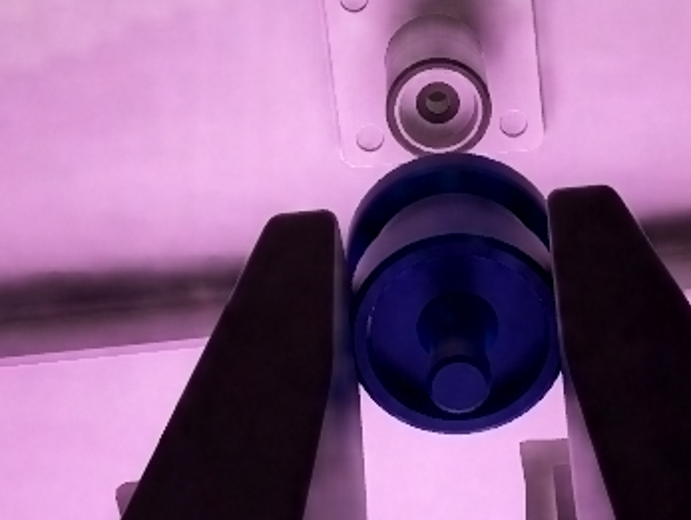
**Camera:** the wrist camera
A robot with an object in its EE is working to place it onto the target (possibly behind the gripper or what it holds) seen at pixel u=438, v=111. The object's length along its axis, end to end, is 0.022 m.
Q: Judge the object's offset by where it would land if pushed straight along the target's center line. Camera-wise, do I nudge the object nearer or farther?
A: nearer
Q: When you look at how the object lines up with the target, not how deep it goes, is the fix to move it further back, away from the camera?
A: No
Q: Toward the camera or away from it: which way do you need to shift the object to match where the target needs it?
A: Toward
